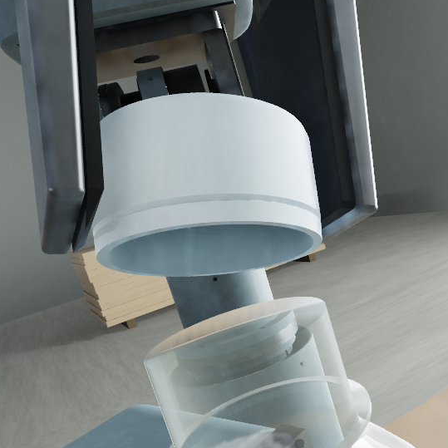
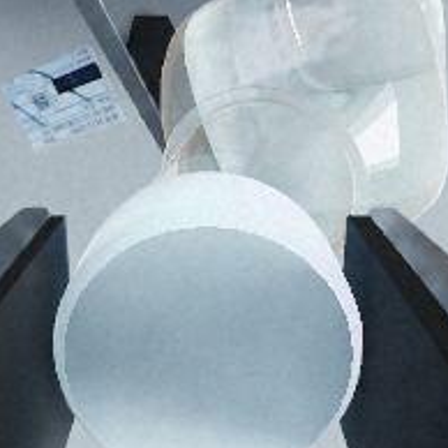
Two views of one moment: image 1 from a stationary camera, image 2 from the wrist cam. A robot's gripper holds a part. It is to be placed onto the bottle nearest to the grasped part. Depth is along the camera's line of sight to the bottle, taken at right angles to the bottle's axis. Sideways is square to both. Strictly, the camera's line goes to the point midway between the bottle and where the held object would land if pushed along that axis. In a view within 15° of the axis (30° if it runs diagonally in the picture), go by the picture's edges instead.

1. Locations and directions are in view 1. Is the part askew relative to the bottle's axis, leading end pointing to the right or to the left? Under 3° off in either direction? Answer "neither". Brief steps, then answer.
Leading end at (215, 253)
20 mm back along its center line: (204, 145)
If it were straight, that would be at (177, 137)
The difference has a component of 23.9 px to the right
At about 5.96 px/mm, that's 23.9 / 5.96 = 4.0 mm
Its back end leans asin(4.0 / 20) = 12° that way, so its leading end points to the left
So: Left
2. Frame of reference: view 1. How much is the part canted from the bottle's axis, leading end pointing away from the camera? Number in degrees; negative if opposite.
-20
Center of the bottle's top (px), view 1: (237, 328)
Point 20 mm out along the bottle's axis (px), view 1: (202, 220)
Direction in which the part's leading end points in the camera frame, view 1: [0.14, 0.98, -0.16]
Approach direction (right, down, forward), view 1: [0.25, 0.94, 0.23]
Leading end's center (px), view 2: (209, 298)
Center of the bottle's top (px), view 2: (233, 245)
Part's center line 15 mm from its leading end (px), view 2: (208, 346)
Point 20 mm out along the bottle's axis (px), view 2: (193, 322)
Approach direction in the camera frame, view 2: [0.30, -0.58, 0.76]
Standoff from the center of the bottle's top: 14.1 mm
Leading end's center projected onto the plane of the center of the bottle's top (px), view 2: (235, 247)
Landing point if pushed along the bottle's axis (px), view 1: (239, 328)
